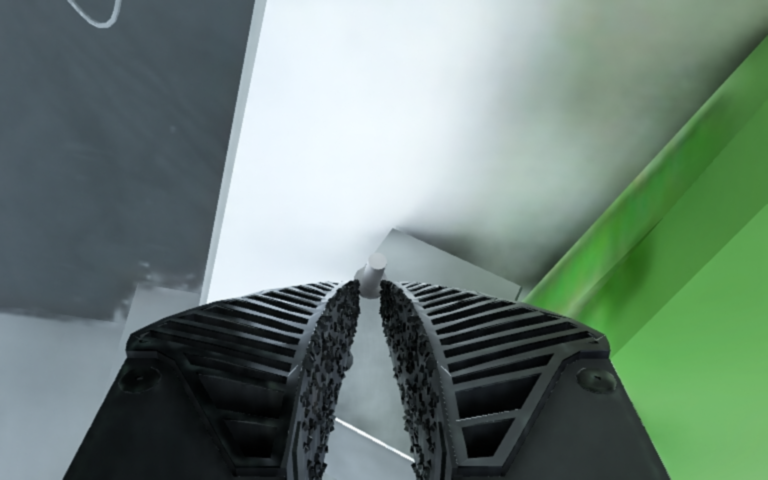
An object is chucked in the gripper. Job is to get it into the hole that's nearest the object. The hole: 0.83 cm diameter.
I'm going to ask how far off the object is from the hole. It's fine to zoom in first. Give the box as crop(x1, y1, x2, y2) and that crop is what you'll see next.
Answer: crop(300, 220, 490, 410)
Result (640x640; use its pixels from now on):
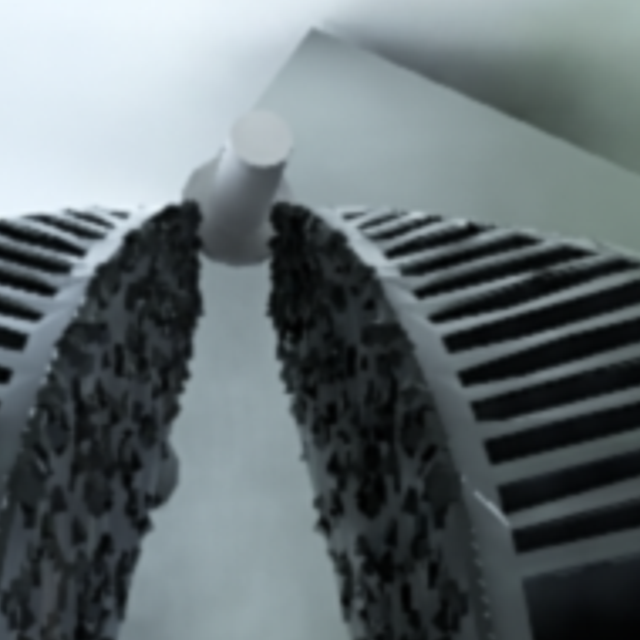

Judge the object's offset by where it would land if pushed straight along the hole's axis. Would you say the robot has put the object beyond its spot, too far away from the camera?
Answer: Yes

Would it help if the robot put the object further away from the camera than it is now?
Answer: No

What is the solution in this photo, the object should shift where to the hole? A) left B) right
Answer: A

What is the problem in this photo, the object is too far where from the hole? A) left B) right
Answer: B

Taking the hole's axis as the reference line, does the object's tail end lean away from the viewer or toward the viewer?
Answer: toward

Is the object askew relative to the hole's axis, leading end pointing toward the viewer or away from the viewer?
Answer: away

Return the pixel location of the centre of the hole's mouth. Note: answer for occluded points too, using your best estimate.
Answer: [122, 467]

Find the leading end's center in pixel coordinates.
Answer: [234, 221]

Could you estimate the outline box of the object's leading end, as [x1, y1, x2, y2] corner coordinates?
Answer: [177, 169, 290, 274]

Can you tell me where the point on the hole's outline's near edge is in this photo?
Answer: [111, 515]

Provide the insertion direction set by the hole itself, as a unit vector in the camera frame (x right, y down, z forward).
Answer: [-0.16, 0.70, 0.69]

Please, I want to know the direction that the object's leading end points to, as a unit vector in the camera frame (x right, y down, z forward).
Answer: [-0.17, 0.51, 0.85]

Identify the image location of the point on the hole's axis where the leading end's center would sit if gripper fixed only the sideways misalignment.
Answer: [168, 231]

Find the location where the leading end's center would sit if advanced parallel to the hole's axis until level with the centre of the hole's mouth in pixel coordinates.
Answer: [181, 455]
